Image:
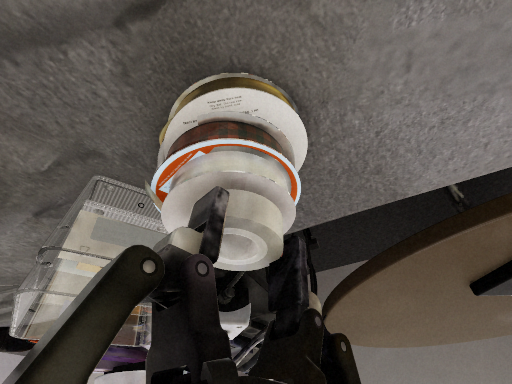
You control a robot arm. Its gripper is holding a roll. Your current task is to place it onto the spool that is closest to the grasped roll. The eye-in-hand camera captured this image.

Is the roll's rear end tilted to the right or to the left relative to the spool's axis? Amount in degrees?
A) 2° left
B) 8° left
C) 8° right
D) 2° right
B

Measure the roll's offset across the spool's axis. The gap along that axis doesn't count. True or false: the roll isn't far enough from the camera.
True

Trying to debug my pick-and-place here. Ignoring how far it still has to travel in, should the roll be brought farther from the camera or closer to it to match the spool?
Farther

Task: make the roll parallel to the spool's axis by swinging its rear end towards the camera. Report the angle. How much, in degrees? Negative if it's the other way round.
-1
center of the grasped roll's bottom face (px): [237, 220]
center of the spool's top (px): [230, 219]
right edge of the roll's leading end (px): [283, 223]
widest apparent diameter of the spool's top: 135 px
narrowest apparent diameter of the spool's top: 80 px
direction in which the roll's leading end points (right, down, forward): [0.06, -0.73, 0.68]
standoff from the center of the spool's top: 6.9 mm
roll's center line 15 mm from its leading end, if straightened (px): [238, 242]
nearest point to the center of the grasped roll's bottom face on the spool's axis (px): [230, 228]
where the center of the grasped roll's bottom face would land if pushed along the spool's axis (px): [237, 211]
